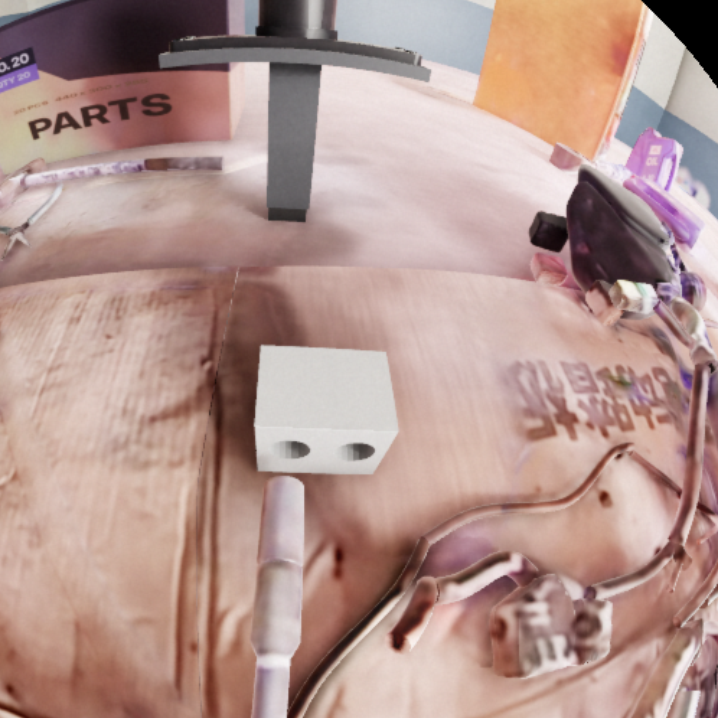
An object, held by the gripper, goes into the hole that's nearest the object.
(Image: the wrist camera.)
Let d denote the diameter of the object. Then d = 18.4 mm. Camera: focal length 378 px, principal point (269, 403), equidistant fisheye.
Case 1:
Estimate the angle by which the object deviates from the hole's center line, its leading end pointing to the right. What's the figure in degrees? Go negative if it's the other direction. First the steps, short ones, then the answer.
Leading end at (283, 486)
50 mm back along its center line: (277, 593)
If it were straight, that would be at (279, 597)
The difference has a component of 1.5 px to the left
At about 2.53 px/mm, that's 1.5 / 2.53 = 0.6 mm
Its back end leans asin(0.6 / 50) = 1° that way, so its leading end points to the right
Final answer: 1
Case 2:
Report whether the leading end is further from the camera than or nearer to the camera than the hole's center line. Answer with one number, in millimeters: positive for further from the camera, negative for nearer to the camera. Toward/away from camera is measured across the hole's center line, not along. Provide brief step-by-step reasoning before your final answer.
Leading end at (283, 486), hole at (289, 450)
Gap along the axis ≈ 16.0 mm
Pushed straight in, it lands at (284, 454)
Its miss has a component of 4.2 px further from the camera
Scale that way ≈ 0.93 px/mm
Offset = 4.2 / 0.93 = 4.5 mm
Final answer: 4.5
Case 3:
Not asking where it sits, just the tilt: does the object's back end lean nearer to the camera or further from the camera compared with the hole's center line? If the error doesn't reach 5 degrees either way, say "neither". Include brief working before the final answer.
If it were straight, the object would be seen about 69° from end-on
It's seen about 58° from end-on
Its back end leans 69 - 58 = 11° nearer to the camera, so its leading end points further from the camera
Final answer: Nearer
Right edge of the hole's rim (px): (310, 450)
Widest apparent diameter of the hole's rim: 42 px
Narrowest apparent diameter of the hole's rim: 19 px
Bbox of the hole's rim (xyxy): [268, 440, 310, 459]
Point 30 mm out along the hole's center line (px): (287, 513)
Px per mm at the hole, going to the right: 2.2
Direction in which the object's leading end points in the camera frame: [0.06, -0.71, 0.70]
